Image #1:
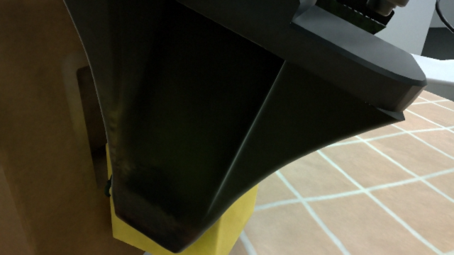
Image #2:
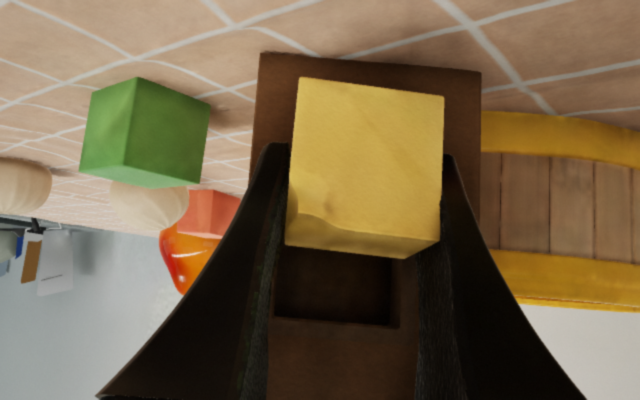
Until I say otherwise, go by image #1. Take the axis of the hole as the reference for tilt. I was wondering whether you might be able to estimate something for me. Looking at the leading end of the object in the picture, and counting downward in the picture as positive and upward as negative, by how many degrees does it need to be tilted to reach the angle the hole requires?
+4°
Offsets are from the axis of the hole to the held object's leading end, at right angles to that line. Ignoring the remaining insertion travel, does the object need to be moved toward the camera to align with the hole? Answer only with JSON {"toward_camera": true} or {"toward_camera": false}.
{"toward_camera": true}
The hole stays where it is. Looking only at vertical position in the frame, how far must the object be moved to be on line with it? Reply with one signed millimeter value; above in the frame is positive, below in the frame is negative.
+16.1 mm
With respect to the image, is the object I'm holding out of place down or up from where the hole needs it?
down
